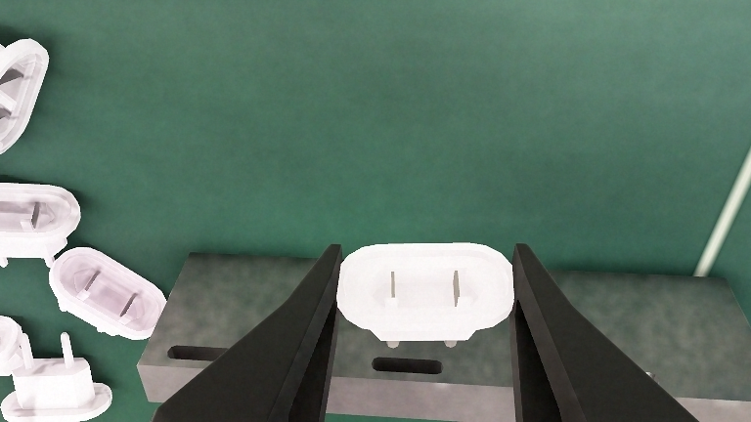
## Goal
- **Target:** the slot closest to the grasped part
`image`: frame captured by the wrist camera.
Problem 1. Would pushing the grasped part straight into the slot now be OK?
Not yet. Swing the grasped part's rear end 18° away from the viewer, pivoting on its leading end. Roll it 4° clockwise, as seen from its rear end. Move the grasped part 4.2 mm to the left and 2.4 mm away from the viewer. Then slide it straight in.

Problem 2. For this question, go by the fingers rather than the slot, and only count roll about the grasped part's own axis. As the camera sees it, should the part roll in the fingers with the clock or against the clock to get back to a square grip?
with the clock

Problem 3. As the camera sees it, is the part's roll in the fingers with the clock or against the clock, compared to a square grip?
against the clock

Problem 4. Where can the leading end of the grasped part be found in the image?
(421, 343)

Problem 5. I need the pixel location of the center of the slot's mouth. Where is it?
(407, 365)

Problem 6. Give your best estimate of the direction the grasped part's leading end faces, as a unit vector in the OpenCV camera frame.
[0.03, 0.58, 0.82]

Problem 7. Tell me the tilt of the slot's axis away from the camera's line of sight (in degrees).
40°

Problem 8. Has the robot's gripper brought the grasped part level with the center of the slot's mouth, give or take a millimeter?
no

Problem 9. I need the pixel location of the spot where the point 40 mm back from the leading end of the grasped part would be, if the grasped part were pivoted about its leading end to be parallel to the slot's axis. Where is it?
(426, 244)

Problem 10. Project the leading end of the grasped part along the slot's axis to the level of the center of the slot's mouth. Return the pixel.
(420, 372)
